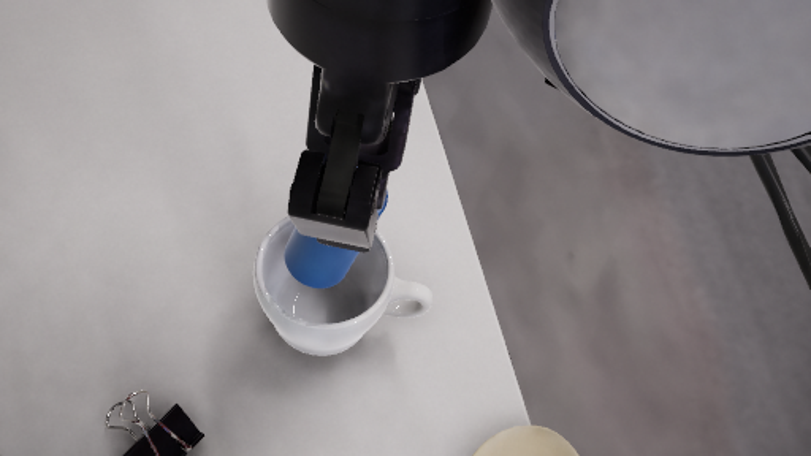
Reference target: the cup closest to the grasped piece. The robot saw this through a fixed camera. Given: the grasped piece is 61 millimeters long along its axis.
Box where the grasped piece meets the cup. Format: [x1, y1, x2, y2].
[180, 130, 440, 390]
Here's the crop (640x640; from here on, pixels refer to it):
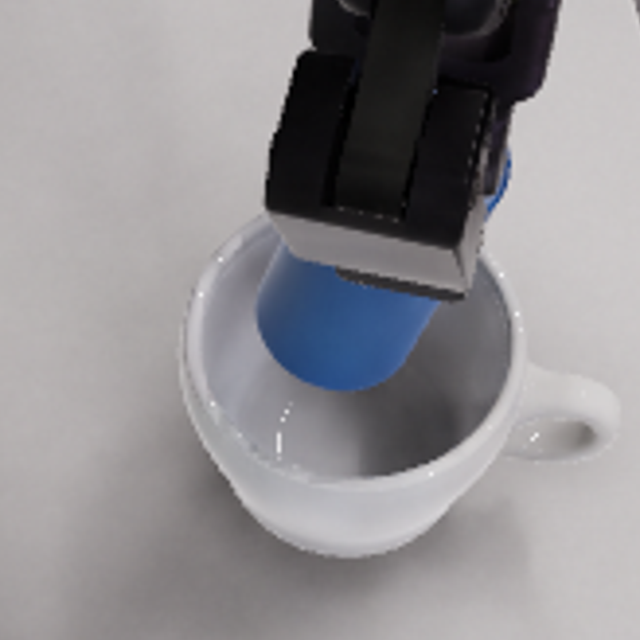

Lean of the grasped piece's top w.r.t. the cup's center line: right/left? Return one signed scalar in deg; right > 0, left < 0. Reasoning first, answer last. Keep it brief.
Lower end at (334,318)
10 mm back along its center line: (348,292)
If it were straight, that would be at (336,290)
The difference has a component of 12.2 px right
At about 5.72 px/mm, that's 12.2 / 5.72 = 2.1 mm
Its top leans asin(2.1 / 10) = 12° that way, so its lower end points left
Answer: 12

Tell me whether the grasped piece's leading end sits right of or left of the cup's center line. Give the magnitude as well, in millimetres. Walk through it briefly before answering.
Lower end at (334,318), cup at (354,336)
Gap along the axis ≈ 5.9 mm
Pushed straight in, it lands at (333,334)
Its miss has a component of 21.5 px left
Scale that way ≈ 5.59 px/mm
Offset = 21.5 / 5.59 = 3.8 mm
Answer: left, 3.8 mm

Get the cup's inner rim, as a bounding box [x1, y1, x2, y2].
[198, 202, 510, 477]

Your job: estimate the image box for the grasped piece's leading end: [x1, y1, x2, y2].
[254, 246, 413, 392]

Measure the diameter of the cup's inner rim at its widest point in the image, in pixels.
312 px

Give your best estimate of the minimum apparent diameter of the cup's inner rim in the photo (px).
272 px

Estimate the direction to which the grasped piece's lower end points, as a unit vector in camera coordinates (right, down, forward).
[-0.30, 0.47, 0.83]
